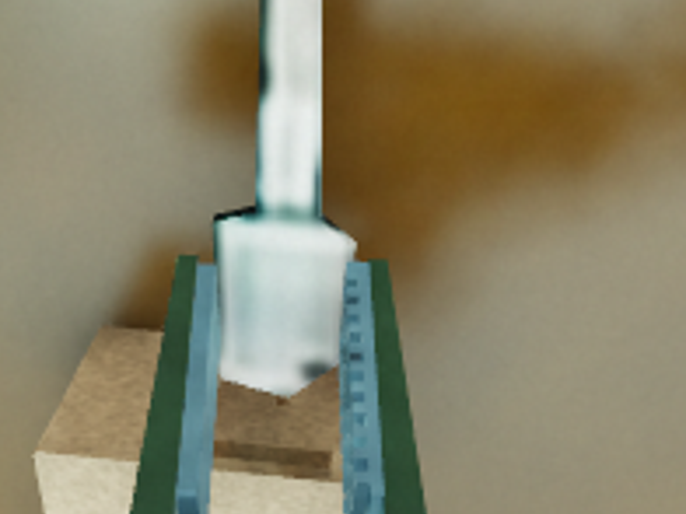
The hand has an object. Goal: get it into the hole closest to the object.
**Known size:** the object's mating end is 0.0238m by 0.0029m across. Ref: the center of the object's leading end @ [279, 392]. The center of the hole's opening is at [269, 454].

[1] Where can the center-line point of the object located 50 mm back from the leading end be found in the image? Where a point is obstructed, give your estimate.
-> [282, 159]
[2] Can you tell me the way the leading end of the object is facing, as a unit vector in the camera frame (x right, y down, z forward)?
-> [-0.06, 0.81, 0.59]
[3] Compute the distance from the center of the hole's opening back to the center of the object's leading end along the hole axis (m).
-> 0.017 m
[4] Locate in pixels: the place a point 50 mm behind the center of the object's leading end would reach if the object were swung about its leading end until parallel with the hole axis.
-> [284, 159]
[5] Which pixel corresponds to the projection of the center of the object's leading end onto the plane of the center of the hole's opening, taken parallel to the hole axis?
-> [278, 454]
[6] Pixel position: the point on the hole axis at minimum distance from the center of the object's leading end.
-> [269, 391]
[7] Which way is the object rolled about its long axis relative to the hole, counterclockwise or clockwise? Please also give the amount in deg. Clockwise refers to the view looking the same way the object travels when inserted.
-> counterclockwise, 3°
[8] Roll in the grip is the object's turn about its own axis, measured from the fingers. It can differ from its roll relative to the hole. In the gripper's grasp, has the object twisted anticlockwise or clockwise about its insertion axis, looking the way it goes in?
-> Clockwise
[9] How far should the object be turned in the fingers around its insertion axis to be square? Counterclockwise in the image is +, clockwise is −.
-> 5°
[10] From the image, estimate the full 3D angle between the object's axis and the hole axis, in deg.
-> 0°
